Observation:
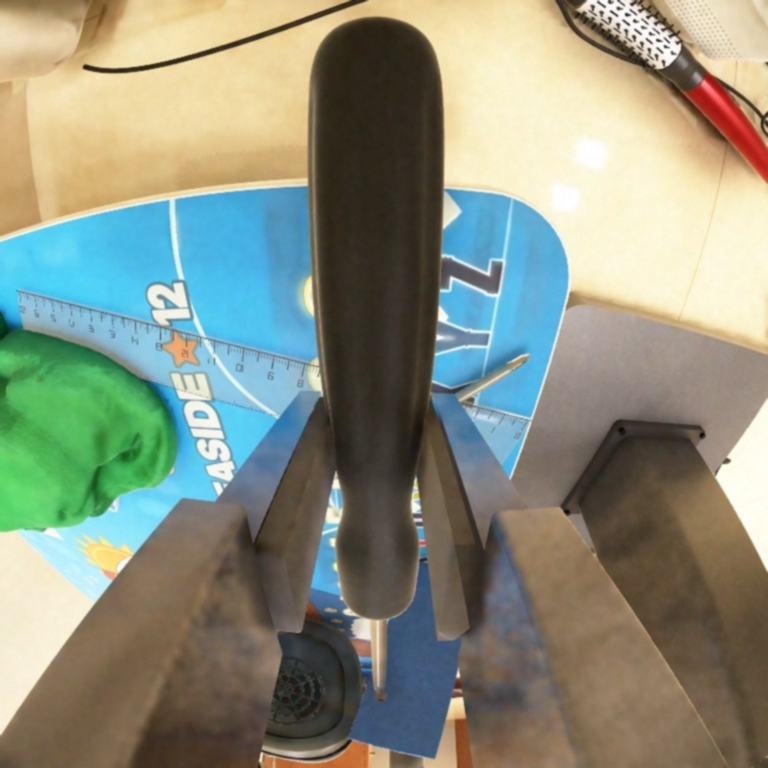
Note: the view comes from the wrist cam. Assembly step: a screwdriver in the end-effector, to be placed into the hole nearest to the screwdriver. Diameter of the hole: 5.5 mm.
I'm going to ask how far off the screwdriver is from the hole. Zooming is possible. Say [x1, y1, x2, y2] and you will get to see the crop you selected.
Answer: [320, 640, 420, 740]
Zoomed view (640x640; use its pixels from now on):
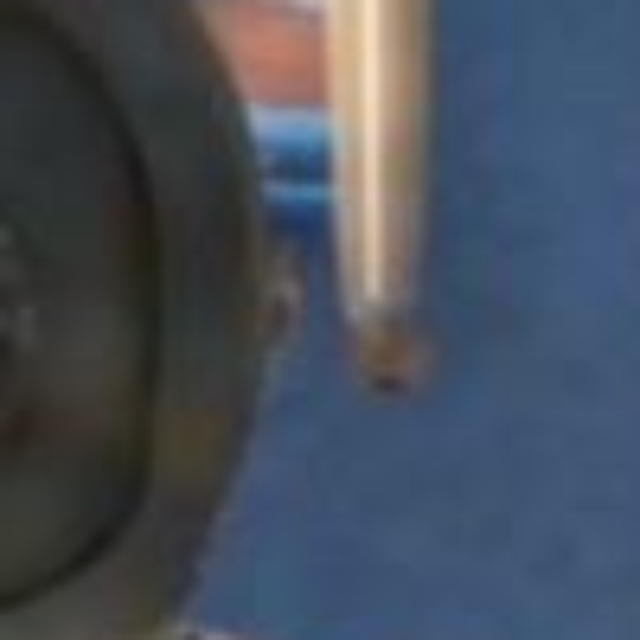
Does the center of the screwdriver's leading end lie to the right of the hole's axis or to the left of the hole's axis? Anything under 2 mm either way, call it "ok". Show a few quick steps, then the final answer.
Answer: Leading end at x=382, y=328, hole at x=388, y=354
Gap along the axis ≈ 25.1 mm
Pushed straight in, it lands at x=379, y=375
Its miss has a component of 8.6 px left
Scale that way ≈ 14.37 px/mm
Offset = 8.6 / 14.37 = 0.6 mm
Final answer: ok
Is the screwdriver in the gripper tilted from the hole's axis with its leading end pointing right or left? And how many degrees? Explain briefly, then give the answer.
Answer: Leading end at x=382, y=328
30 mm back along its center line: x=379, y=144
If it were straight, that would be at x=386, y=250
The difference has a component of 6.9 px left
At about 19.54 px/mm, that's 6.9 / 19.54 = 0.4 mm
Its rear end leans asin(0.4 / 30) = 1° that way, so its leading end points right
Final answer: 1 deg right
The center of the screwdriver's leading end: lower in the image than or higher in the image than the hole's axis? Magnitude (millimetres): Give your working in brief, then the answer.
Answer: Leading end at x=382, y=328, hole at x=388, y=354
Gap along the axis ≈ 25.1 mm
Pushed straight in, it lands at x=379, y=375
Its miss has a component of 20.6 px toward the bottom of the picture
Scale that way ≈ 12.75 px/mm
Offset = 20.6 / 12.75 = 1.6 mm
Final answer: 1.6 mm lower
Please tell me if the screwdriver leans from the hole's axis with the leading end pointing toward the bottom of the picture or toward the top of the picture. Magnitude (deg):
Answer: 12 deg down
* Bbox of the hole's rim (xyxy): [350, 320, 426, 388]
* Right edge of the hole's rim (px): x=427, y=354
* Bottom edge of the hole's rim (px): x=388, y=389
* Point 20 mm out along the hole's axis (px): x=391, y=316
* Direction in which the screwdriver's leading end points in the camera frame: [0.00, 0.91, 0.41]
